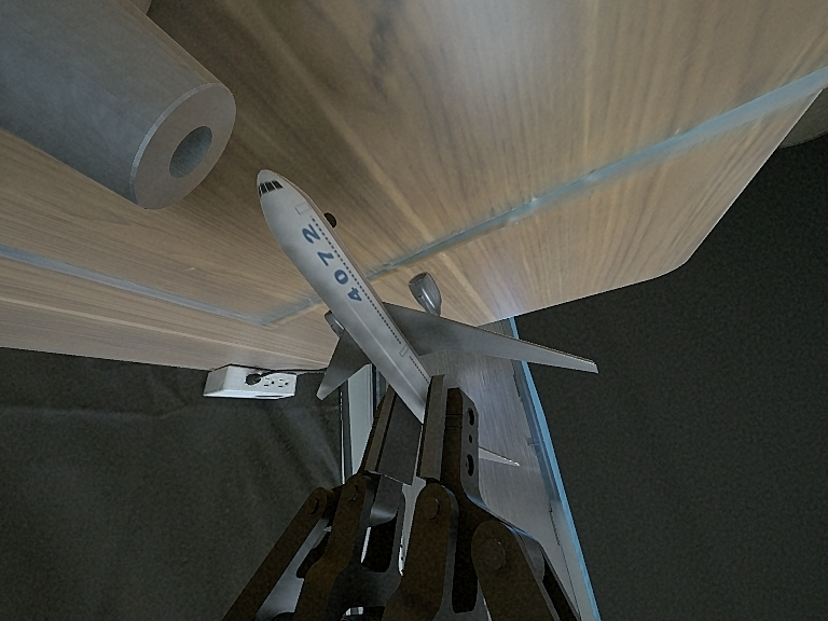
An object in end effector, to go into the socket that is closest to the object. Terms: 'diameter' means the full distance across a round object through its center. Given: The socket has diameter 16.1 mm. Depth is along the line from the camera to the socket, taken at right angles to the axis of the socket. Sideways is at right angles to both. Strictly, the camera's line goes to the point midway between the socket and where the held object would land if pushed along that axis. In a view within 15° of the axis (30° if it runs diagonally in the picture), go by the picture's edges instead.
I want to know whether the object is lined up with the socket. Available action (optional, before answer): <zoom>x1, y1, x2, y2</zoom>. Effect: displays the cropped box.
<zoom>100, 0, 500, 400</zoom>
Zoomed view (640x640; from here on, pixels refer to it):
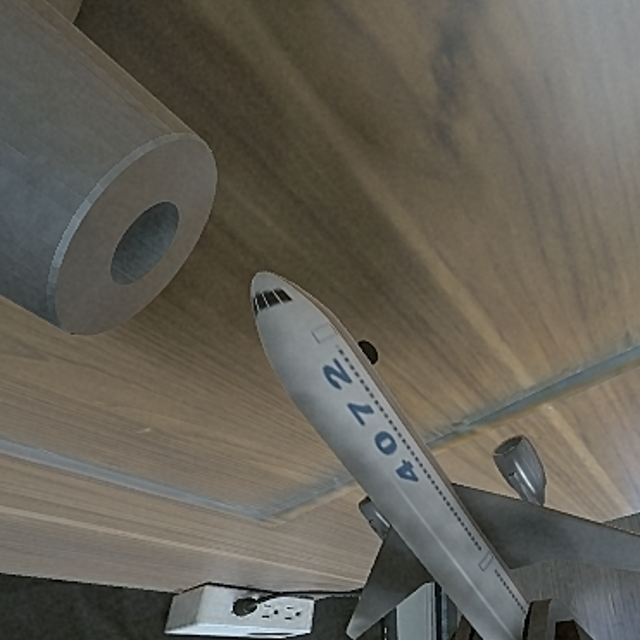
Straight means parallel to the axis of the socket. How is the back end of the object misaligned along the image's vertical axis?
Tilted down
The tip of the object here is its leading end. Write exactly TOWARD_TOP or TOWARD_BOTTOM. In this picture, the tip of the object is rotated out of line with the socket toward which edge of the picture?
TOWARD_TOP
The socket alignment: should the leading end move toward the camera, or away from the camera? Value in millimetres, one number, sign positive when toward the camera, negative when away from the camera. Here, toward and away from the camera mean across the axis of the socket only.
-2.2
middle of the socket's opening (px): (146, 244)
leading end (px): (257, 272)
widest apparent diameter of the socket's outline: 98 px
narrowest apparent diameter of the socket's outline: 45 px
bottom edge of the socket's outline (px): (118, 284)
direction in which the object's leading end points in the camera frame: [-0.48, -0.79, -0.39]
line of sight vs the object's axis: 74°
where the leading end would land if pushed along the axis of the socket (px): (168, 202)
